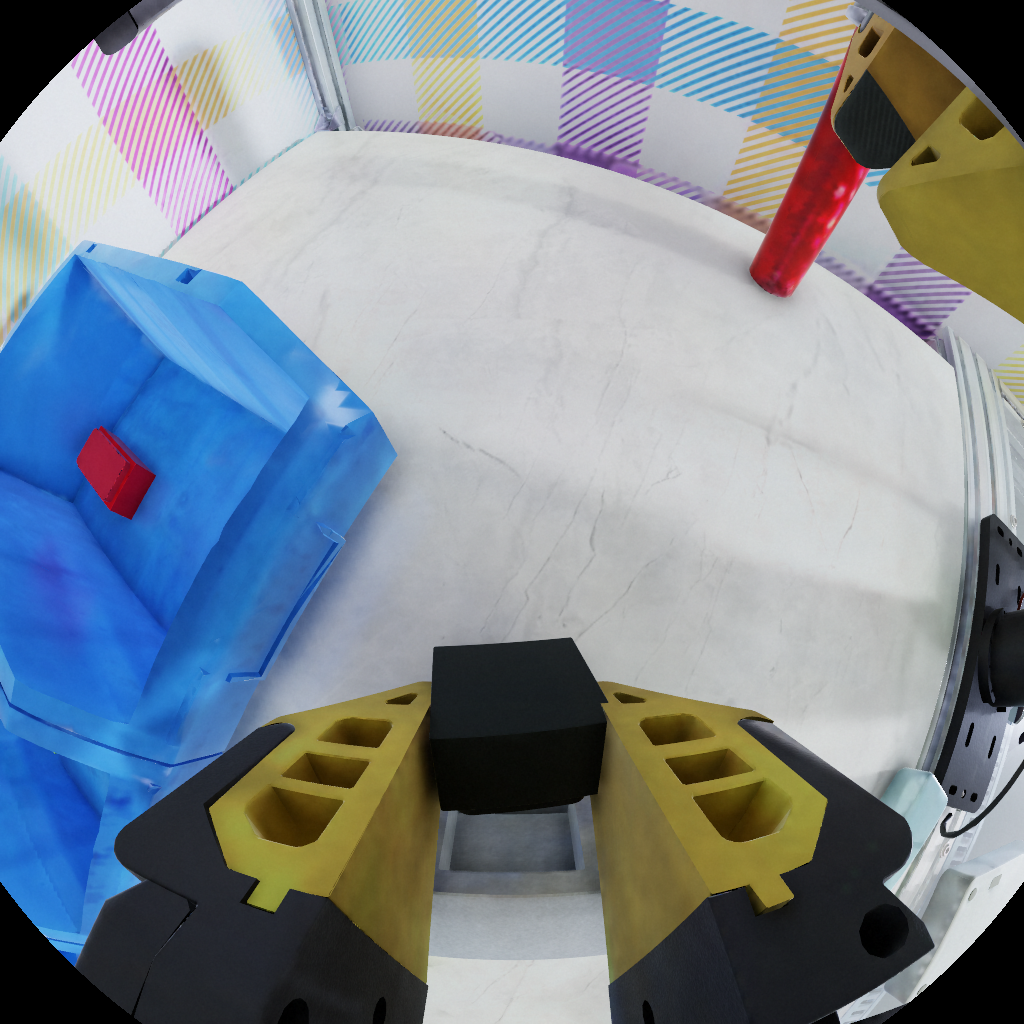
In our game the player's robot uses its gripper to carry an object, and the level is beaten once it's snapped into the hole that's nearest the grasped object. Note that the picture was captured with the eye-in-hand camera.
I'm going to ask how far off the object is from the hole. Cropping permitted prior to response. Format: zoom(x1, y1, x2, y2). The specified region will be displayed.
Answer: zoom(350, 580, 720, 950)
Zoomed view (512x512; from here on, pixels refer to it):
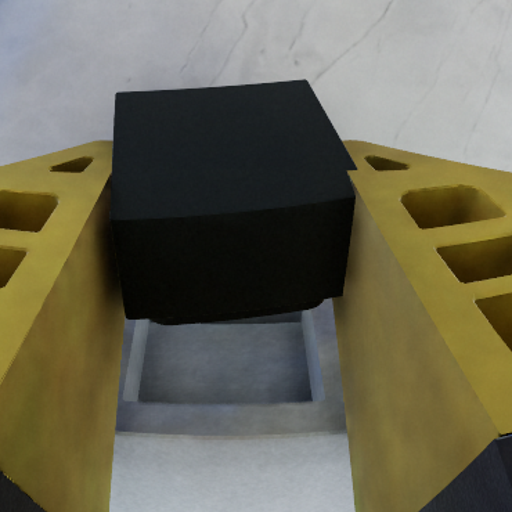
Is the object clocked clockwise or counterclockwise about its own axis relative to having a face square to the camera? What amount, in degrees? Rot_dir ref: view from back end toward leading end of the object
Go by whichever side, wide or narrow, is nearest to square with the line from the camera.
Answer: counterclockwise, 8°
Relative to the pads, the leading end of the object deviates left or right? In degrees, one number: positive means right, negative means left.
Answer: 0
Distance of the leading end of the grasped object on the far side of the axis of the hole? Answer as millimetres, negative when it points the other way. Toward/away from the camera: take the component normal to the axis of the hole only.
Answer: -2
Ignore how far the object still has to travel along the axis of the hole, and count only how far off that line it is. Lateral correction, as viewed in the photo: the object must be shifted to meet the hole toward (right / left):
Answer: Left
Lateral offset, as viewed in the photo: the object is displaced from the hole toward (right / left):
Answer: Right
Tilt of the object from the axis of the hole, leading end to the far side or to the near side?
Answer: far side
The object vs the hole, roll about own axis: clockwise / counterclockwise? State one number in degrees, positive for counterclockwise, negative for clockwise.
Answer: +8
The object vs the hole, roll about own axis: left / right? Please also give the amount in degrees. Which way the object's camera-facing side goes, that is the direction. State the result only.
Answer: right, 8°
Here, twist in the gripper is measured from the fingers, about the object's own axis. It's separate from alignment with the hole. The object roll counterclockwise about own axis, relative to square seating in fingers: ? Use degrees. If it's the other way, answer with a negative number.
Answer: +8
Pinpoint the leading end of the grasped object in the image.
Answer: [227, 259]
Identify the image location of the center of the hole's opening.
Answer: [224, 335]
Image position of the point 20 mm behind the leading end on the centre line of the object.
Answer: [226, 163]
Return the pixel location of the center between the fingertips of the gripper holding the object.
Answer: [228, 168]
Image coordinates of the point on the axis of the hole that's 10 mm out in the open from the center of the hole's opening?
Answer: [223, 299]
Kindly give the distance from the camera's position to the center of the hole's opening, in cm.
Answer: 11.8 cm
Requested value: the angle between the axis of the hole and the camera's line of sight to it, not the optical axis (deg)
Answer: 41°
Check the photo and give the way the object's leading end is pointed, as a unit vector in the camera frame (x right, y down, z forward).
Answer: [0.01, 0.98, 0.20]
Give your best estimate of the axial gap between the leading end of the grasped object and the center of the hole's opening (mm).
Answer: 21 mm
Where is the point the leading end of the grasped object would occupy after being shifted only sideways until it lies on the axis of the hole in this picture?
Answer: [222, 252]
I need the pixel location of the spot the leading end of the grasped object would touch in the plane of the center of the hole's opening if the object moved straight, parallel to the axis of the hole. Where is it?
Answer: [228, 343]
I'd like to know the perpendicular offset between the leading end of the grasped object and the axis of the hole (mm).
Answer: 2 mm
